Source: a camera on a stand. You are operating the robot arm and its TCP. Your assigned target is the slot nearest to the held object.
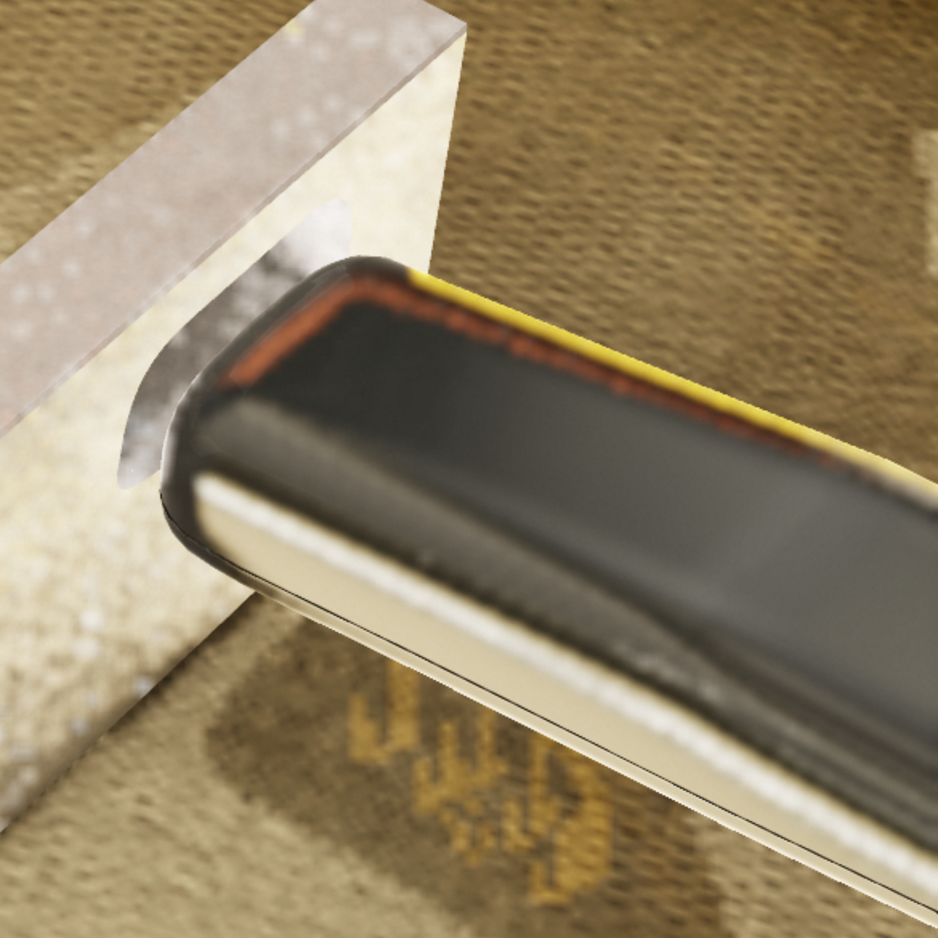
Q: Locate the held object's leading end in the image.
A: [243, 377]

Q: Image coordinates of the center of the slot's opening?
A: [238, 340]

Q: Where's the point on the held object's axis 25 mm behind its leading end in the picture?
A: [433, 463]

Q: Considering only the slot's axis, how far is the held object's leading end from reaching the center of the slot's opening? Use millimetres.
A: 5.4 mm

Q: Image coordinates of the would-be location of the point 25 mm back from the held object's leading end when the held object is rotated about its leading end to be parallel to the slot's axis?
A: [430, 483]

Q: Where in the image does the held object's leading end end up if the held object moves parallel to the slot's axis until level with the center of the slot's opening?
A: [203, 354]

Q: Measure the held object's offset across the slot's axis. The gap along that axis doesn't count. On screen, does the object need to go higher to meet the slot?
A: Yes

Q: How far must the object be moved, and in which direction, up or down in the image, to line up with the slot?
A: 3.3 mm up

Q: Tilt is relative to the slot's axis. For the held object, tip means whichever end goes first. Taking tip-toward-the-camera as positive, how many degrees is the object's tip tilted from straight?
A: -5 degrees

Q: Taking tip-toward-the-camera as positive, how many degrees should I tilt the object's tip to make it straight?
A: 5 degrees

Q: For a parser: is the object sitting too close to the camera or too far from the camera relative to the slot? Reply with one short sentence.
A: It is too close to the camera.

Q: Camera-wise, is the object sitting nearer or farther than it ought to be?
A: nearer
